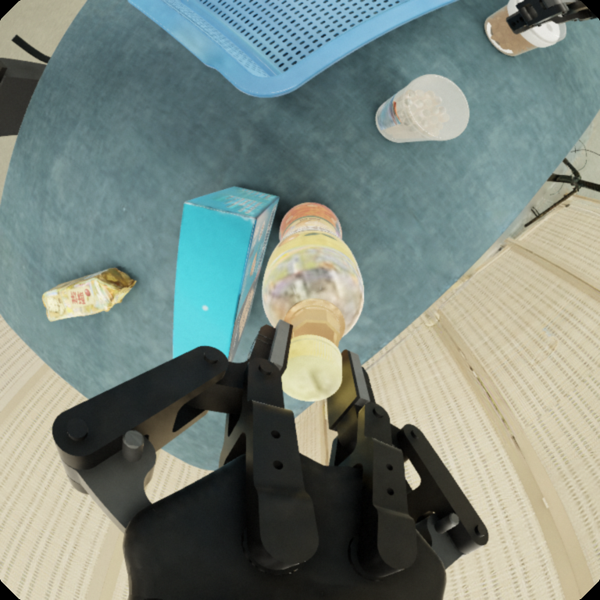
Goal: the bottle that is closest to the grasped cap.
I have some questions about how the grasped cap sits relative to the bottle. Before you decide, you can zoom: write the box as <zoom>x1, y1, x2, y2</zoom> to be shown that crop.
<zoom>240, 310, 370, 440</zoom>
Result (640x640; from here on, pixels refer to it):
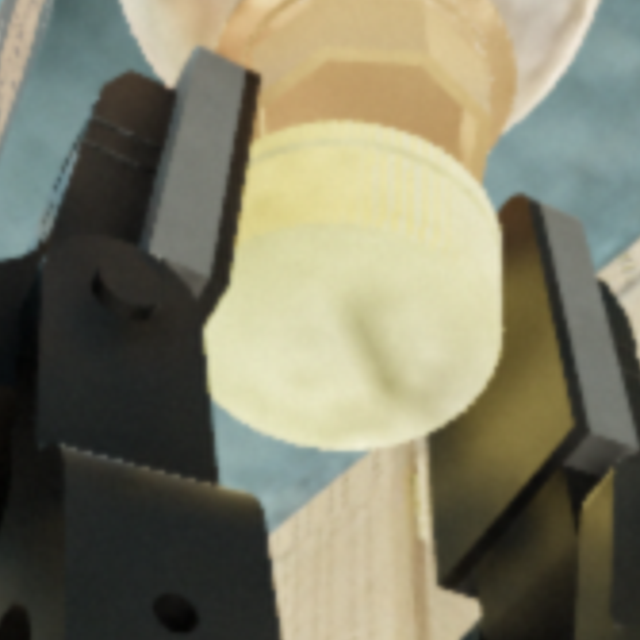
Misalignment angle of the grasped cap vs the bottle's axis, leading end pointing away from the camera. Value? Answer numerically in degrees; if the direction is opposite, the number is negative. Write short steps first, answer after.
If it were straight, the grasped cap would be seen about 39° from end-on
It's seen about 40° from end-on
Its rear end leans 40 - 39 = 1° further from the camera, so its leading end points nearer to the camera
So: -1
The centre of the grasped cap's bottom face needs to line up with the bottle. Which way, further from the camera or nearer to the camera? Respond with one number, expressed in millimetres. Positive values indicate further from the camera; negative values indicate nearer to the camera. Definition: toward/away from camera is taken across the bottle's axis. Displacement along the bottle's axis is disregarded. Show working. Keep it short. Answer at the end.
Leading end at (345, 247), bottle at (366, 152)
Gap along the axis ≈ 3.2 mm
Pushed straight on, it lands at (346, 227)
Its miss has a component of 74.3 px further from the camera
Scale that way ≈ 8.21 px/mm
Offset = 74.3 / 8.21 = 9.0 mm
So: -9.0
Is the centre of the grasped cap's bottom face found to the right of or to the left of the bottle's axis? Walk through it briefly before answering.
Leading end at (345, 247), bottle at (366, 152)
Gap along the axis ≈ 3.2 mm
Pushed straight on, it lands at (346, 227)
Its miss has a component of 19.9 px to the left
Scale that way ≈ 10.21 px/mm
Offset = 19.9 / 10.21 = 1.9 mm
So: left
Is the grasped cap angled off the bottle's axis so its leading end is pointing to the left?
no
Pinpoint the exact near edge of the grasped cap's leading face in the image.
(345, 119)
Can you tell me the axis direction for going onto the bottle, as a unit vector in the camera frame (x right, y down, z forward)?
[0.04, -0.45, 0.89]
